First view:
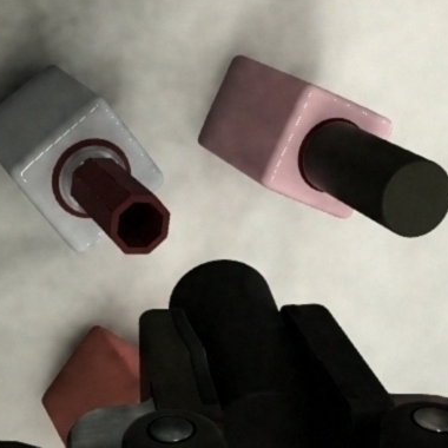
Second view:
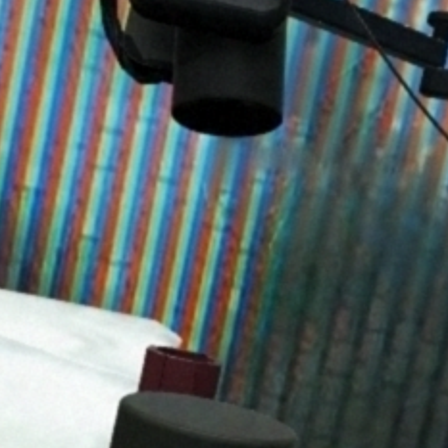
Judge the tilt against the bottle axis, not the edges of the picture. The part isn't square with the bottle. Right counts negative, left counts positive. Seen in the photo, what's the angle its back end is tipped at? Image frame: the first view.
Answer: 13°
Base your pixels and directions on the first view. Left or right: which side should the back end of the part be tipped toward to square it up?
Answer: Right
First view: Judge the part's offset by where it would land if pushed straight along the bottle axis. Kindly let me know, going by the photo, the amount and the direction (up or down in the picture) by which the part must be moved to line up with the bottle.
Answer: Up, 1.5 mm
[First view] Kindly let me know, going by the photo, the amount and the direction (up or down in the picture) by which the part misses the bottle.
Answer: Down, 1.5 mm
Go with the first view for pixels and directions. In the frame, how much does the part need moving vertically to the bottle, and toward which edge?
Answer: 1.5 mm, toward the top edge
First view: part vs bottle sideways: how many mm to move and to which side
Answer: 0.9 mm, left
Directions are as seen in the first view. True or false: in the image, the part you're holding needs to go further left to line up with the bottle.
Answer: True
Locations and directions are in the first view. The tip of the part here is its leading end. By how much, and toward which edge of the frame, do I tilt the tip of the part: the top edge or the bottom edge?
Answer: 9° toward the bottom edge
